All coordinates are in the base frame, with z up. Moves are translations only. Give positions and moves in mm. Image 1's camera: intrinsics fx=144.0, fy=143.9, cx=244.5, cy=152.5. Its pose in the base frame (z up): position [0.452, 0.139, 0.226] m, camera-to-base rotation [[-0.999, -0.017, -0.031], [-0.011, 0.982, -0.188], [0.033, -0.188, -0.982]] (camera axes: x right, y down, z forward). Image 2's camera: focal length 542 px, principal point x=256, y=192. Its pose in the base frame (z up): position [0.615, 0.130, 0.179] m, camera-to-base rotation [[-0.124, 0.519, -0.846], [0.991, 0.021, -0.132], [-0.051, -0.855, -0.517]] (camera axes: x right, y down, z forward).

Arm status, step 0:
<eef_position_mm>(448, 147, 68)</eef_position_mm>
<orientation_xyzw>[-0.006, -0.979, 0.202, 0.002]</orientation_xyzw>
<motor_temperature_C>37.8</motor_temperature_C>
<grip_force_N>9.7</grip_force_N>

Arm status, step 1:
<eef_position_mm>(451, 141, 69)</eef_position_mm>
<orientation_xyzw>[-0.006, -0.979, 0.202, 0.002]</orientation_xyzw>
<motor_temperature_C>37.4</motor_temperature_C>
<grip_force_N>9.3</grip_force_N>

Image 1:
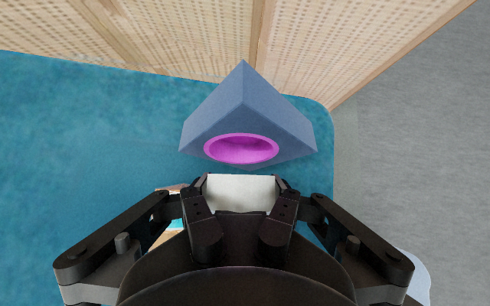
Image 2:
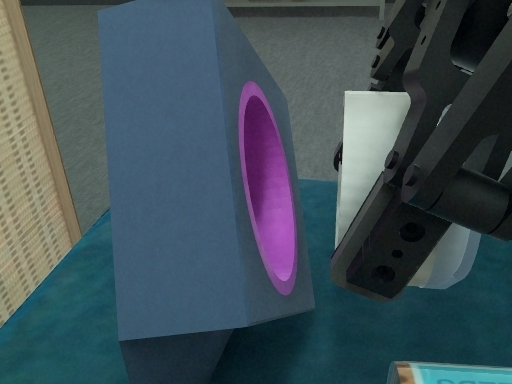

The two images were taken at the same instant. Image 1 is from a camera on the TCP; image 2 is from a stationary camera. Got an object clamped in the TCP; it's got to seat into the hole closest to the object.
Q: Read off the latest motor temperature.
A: 37.4 C
